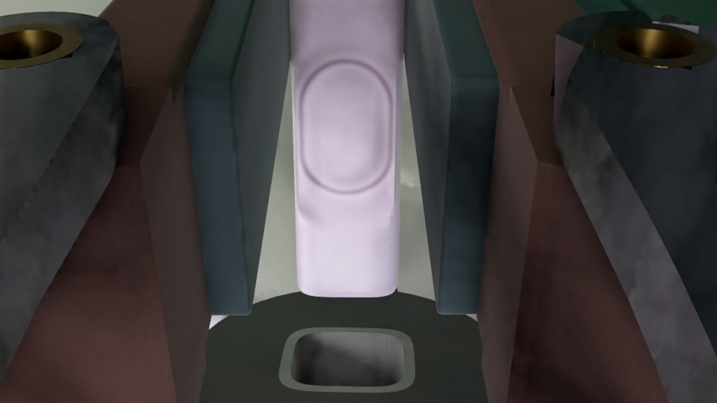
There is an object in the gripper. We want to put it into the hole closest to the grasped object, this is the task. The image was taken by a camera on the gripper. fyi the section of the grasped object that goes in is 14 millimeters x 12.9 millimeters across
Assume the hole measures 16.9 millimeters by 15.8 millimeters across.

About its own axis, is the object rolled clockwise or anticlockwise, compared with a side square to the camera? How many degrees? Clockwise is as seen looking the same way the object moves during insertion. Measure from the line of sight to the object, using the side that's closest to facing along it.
2 deg clockwise
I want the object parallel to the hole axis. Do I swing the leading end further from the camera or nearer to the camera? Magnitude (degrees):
2 deg nearer
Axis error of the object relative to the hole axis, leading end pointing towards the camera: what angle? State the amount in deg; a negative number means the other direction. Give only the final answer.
-2
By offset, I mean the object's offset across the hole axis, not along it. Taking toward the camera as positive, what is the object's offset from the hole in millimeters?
3.8 mm
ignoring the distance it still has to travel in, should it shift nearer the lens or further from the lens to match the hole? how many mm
further from the lens, 3.8 mm
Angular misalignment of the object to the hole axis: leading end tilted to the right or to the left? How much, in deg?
0 deg
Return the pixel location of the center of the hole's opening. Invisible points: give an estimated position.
x=348, y=358
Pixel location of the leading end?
x=348, y=279
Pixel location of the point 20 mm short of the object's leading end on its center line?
x=347, y=145
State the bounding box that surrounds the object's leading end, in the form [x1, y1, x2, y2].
[297, 258, 398, 301]
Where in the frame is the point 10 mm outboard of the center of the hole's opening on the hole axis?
x=348, y=299
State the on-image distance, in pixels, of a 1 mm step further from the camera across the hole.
3.4
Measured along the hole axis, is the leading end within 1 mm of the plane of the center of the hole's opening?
No
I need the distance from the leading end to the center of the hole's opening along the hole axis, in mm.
15.0
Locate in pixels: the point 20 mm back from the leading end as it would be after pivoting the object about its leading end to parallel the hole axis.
x=348, y=143
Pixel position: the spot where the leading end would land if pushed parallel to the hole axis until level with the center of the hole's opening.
x=348, y=371
